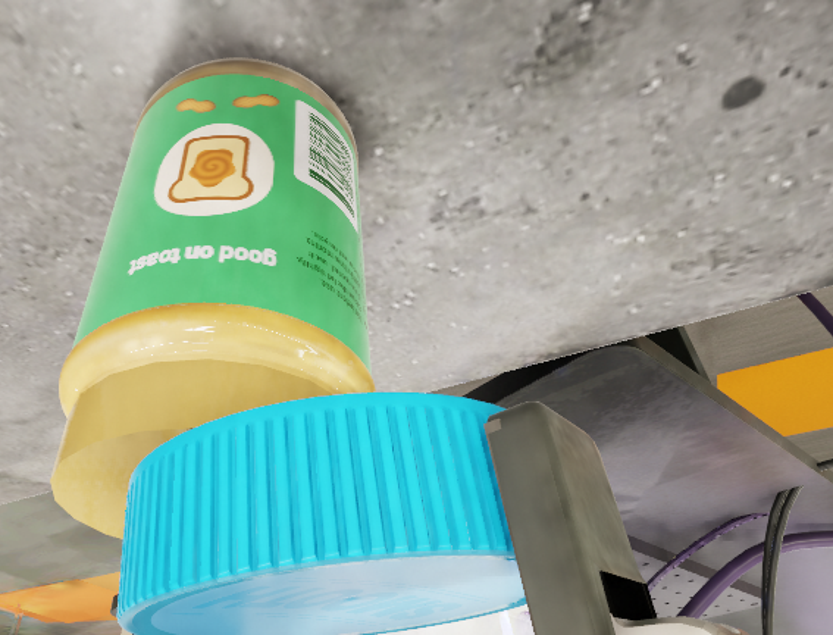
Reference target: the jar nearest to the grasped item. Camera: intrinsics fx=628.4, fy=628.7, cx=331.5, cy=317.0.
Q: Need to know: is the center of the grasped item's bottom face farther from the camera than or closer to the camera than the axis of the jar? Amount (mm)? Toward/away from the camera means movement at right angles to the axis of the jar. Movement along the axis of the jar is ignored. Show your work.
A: Leading end at [339, 483], jar at [213, 502]
Gap along the axis ≈ 7.8 mm
Pushed straight on, it lands at [338, 444]
Its miss has a component of 60.9 px closer to the camera
Scale that way ≈ 2.14 px/mm
Offset = 60.9 / 2.14 = 28.5 mm
So: 28.5 mm closer
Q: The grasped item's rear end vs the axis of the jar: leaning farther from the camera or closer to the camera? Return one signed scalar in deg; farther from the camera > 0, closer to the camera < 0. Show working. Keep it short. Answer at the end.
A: Leading end at [339, 483]
20 mm back along its center line: [352, 606]
If it were straight, that would be at [343, 604]
The difference has a component of 3.1 px farther from the camera
At about 1.85 px/mm, that's 3.1 / 1.85 = 1.7 mm
Its rear end leans asin(1.7 / 20) = 5° that way, so its leading end points closer to the camera
So: 5
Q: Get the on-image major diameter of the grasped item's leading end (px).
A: 415
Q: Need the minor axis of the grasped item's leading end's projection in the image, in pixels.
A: 142
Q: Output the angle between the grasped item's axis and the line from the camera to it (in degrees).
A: 71
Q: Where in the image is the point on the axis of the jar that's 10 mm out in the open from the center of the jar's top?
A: [208, 549]
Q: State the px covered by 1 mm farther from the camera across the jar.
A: 1.8
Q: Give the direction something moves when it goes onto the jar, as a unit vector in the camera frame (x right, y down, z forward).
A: [-0.02, -0.78, 0.63]
